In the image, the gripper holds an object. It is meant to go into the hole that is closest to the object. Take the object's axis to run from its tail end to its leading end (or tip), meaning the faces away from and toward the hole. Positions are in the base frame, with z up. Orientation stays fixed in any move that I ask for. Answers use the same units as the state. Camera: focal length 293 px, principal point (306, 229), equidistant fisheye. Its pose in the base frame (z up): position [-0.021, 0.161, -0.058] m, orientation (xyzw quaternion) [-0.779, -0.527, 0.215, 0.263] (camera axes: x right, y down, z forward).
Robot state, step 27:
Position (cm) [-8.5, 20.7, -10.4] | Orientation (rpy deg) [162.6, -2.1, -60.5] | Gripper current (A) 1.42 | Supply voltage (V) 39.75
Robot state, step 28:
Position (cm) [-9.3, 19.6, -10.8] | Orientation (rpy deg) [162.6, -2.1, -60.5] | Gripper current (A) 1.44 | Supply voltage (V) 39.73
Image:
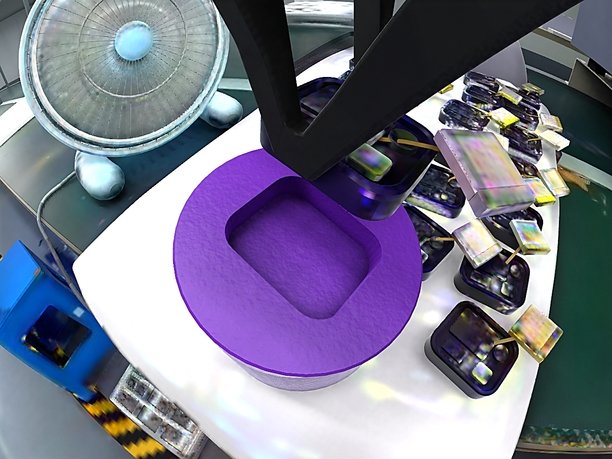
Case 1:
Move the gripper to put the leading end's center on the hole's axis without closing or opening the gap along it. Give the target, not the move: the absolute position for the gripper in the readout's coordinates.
[-7.9, 18.2, -10.9]

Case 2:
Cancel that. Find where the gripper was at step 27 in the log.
[-8.5, 20.7, -10.4]
